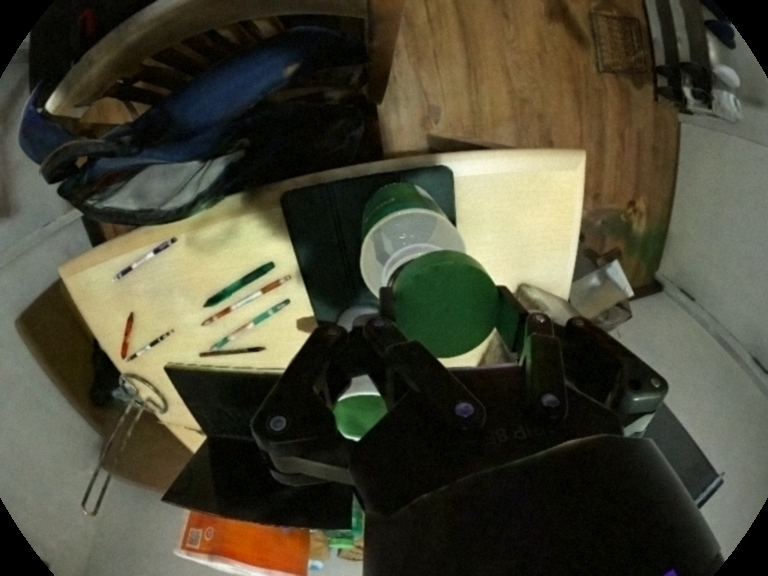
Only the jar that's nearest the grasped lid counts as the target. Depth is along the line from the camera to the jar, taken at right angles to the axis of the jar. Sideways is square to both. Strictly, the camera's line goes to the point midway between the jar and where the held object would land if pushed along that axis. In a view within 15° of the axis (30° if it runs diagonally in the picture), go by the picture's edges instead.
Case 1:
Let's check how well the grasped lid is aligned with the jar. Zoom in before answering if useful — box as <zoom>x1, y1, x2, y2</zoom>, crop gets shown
<zoom>350, 200, 520, 370</zoom>
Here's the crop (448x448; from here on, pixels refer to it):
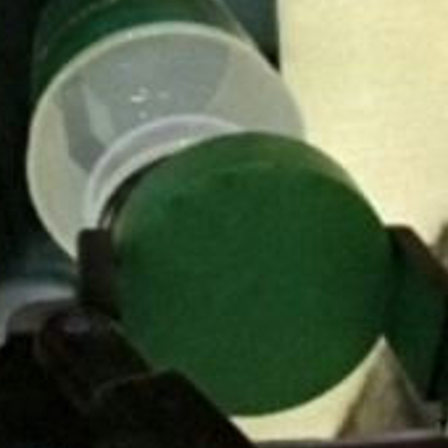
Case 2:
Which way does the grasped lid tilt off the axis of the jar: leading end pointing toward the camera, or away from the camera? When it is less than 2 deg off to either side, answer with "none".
away
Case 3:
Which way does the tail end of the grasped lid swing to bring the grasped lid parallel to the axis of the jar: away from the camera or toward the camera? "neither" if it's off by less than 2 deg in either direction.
away
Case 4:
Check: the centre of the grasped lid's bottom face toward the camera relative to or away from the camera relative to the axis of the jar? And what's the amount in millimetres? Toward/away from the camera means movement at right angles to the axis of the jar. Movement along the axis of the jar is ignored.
toward, 3.0 mm
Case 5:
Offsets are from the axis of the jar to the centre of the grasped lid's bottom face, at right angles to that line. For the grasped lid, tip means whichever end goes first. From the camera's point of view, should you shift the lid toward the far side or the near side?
The far side
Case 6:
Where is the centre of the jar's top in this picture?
(194, 241)
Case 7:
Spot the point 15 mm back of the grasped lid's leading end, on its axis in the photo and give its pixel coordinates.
(256, 295)
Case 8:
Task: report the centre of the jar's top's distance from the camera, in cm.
19.3 cm
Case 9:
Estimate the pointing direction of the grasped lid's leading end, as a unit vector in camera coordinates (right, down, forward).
[0.00, -0.42, 0.91]
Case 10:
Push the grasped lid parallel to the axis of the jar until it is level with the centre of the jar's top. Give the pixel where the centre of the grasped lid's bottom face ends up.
(226, 218)
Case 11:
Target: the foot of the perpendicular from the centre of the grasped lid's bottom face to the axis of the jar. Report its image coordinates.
(208, 286)
